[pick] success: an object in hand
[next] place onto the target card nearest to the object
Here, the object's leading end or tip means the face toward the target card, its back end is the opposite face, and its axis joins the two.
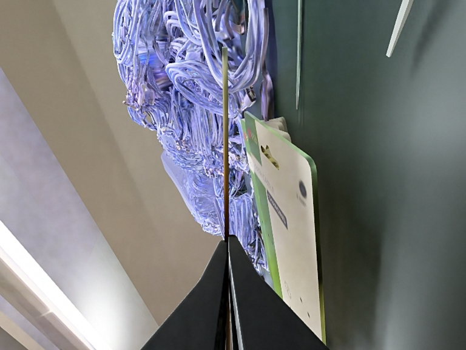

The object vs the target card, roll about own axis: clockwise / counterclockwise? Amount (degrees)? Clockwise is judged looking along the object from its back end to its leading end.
Counterclockwise, 10°
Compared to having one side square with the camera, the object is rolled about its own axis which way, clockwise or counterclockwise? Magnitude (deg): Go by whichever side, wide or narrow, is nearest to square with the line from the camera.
Clockwise, 25°
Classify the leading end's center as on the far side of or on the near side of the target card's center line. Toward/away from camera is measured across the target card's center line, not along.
Near side
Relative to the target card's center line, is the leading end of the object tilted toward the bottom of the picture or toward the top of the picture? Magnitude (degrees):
Down, 14°
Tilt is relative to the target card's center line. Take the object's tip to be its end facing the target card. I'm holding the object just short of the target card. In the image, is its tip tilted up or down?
Down
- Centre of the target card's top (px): (283, 257)
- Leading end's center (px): (227, 220)
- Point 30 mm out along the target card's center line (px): (240, 269)
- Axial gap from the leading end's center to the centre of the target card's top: 30 mm
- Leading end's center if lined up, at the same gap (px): (240, 270)
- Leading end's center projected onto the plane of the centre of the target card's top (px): (272, 207)
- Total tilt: 14°
